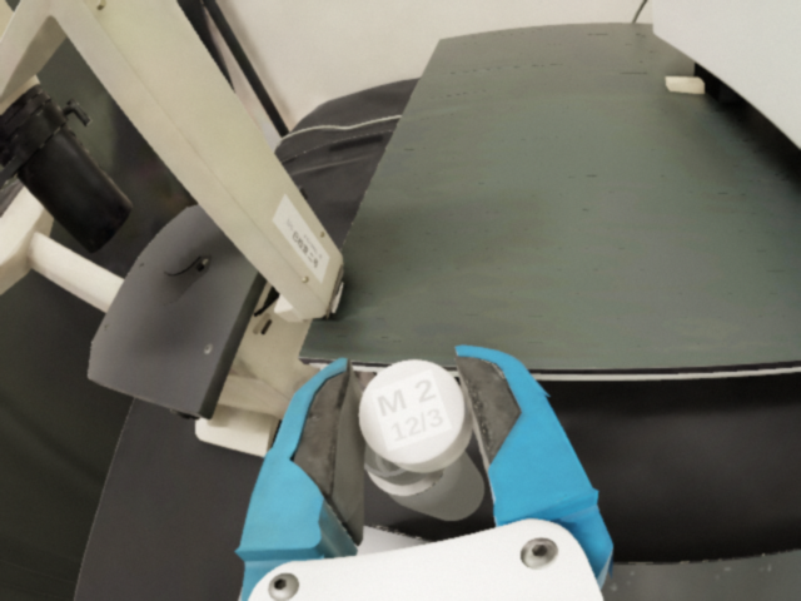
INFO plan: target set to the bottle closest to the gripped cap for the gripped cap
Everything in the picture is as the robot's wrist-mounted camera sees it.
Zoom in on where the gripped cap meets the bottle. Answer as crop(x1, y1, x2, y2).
crop(310, 250, 580, 520)
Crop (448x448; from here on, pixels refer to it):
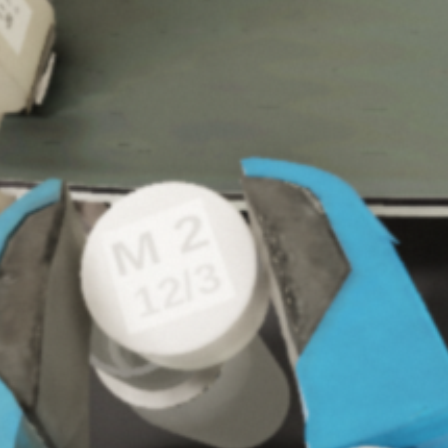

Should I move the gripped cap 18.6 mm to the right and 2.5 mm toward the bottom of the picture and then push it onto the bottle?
Not yet. That move goes the wrong way. Tilt the gripped cap's rear end 3° to the left and 7° toward the top of the picture, pivoting on its leading end. Shift the gripped cap 18.6 mm to the left and 2.5 mm toward the bottom of the picture. Then guide it straight on.

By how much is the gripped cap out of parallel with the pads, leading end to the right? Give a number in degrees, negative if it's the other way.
1
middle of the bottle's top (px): (129, 314)
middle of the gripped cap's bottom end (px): (188, 289)
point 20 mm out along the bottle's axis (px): (103, 291)
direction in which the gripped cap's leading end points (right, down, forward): [0.24, 0.48, 0.84]
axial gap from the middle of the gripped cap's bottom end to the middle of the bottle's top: 8.1 mm
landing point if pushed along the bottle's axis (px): (196, 298)
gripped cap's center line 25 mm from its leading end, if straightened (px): (160, 255)
